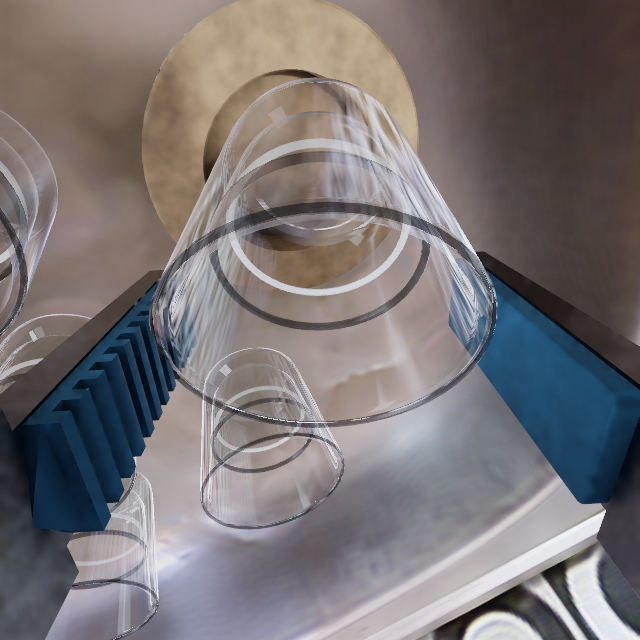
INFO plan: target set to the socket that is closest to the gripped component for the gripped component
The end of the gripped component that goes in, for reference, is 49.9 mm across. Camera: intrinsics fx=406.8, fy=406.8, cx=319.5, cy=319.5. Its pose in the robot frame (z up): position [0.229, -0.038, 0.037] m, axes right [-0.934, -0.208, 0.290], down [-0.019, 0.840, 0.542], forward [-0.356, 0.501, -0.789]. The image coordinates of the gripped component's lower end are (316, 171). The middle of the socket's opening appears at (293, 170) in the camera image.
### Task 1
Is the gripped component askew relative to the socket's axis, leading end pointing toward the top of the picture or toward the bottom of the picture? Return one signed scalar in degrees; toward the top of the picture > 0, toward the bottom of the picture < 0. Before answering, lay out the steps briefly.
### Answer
Leading end at (316, 171)
50 mm back along its center line: (322, 306)
If it were straight, that would be at (397, 245)
The difference has a component of 58.7 px toward the bottom of the picture
At about 4.89 px/mm, that's 58.7 / 4.89 = 12.0 mm
Its back end leans asin(12.0 / 50) = 14° that way, so its leading end points toward the top of the picture
So: 14
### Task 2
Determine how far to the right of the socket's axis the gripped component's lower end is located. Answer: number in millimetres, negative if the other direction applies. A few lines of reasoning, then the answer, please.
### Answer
Leading end at (316, 171), socket at (293, 170)
Gap along the axis ≈ 12.5 mm
Pushed straight in, it lands at (304, 161)
Its miss has a component of 11.6 px to the right
Scale that way ≈ 3.29 px/mm
Offset = 11.6 / 3.29 = 3.5 mm
So: 3.5
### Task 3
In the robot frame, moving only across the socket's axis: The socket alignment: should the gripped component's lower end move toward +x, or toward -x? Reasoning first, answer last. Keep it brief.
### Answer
Move to the right ≈ -3.5 mm, along [-0.98, -0.22, 0.00]
Move toward the bottom of the picture ≈ 2.5 mm, along [-0.22, 0.98, 0.00]
x: -3.5 × -0.98 + 2.5 × -0.22 = 2.9 mm
So: +x
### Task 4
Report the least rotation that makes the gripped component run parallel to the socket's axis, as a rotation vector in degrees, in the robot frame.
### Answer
[17, -11, 0]
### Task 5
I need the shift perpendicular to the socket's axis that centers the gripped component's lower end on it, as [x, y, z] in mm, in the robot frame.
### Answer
[2.9, 3.2, 0.0]
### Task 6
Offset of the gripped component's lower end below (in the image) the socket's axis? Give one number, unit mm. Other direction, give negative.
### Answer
-2.5
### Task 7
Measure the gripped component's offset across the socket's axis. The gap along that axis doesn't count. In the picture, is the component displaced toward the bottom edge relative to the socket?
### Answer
No
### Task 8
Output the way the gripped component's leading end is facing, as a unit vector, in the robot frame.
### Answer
[-0.20, -0.29, -0.94]
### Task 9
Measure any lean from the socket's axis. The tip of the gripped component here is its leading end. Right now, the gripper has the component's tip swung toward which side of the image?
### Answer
Right
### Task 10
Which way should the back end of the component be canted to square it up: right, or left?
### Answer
It should be canted right.
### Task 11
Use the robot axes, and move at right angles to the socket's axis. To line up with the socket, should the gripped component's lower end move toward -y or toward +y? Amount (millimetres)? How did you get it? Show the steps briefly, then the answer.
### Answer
Move to the right ≈ -3.5 mm, along [-0.98, -0.22, 0.00]
Move toward the bottom of the picture ≈ 2.5 mm, along [-0.22, 0.98, 0.00]
y: -3.5 × -0.22 + 2.5 × 0.98 = 3.2 mm
So: +y, 3.2 mm
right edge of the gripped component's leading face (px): (401, 176)
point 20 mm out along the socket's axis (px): (311, 190)
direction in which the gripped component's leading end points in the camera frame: [-0.03, -0.75, 0.66]
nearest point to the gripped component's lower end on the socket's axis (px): (304, 182)
